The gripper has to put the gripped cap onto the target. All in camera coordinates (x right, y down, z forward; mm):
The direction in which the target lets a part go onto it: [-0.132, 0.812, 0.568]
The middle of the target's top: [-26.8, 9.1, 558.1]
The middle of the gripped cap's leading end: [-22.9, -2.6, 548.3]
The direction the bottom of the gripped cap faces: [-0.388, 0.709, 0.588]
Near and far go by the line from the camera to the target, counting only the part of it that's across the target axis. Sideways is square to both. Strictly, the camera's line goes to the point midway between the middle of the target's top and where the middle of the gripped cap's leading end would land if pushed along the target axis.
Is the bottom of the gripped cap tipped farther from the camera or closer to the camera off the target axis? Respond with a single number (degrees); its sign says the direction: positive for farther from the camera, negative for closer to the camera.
4
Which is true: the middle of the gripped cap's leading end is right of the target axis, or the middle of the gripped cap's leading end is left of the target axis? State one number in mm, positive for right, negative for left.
1.9
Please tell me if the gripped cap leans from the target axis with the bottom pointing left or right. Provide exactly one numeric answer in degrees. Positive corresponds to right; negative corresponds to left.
-15
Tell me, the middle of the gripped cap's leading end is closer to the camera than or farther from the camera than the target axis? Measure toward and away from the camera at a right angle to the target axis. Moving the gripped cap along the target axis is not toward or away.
closer
